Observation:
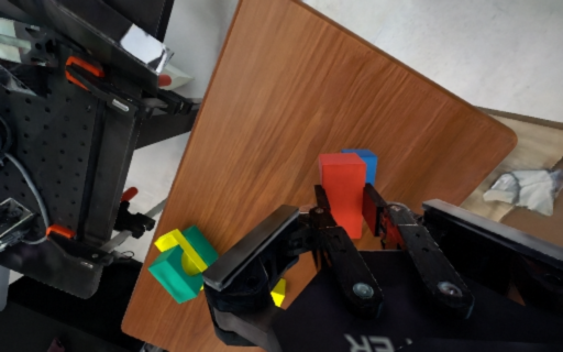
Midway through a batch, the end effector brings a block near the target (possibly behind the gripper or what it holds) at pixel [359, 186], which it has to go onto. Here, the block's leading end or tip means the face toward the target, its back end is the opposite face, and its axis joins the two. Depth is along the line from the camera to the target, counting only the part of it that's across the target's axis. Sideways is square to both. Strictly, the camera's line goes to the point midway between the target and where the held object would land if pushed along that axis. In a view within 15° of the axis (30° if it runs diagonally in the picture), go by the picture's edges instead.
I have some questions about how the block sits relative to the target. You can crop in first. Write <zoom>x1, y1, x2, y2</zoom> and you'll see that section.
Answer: <zoom>280, 90, 440, 250</zoom>
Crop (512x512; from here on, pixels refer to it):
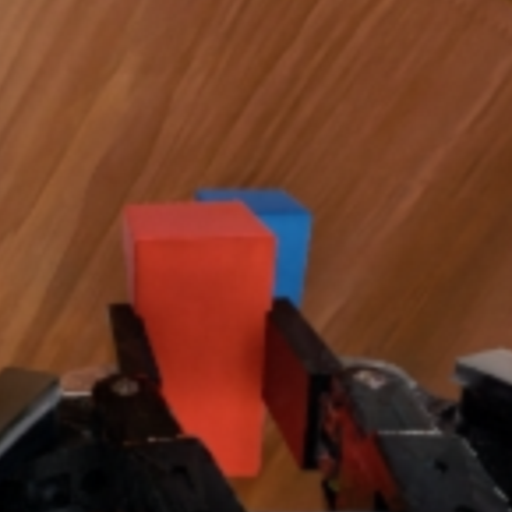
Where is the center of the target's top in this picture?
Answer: (252,308)
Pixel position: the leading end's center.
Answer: (179,313)
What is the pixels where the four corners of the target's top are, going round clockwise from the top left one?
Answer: (211,212), (314,212), (290,396), (197,394)
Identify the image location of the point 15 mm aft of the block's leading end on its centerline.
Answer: (189,338)
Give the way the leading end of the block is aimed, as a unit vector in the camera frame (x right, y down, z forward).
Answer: [0.06, -0.35, 0.93]
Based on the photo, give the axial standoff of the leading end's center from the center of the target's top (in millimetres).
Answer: 30.6
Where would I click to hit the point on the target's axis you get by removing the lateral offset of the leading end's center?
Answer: (282,353)
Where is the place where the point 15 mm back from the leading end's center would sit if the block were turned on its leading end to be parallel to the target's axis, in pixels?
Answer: (188,337)
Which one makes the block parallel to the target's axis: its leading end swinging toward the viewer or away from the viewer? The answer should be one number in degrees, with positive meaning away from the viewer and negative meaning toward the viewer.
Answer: 1
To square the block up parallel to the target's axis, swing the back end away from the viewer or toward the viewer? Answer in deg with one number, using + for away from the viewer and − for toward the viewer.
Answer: -1
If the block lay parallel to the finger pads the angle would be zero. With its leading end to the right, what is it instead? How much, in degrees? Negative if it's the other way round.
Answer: 0
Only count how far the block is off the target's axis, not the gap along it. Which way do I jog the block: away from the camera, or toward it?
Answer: away
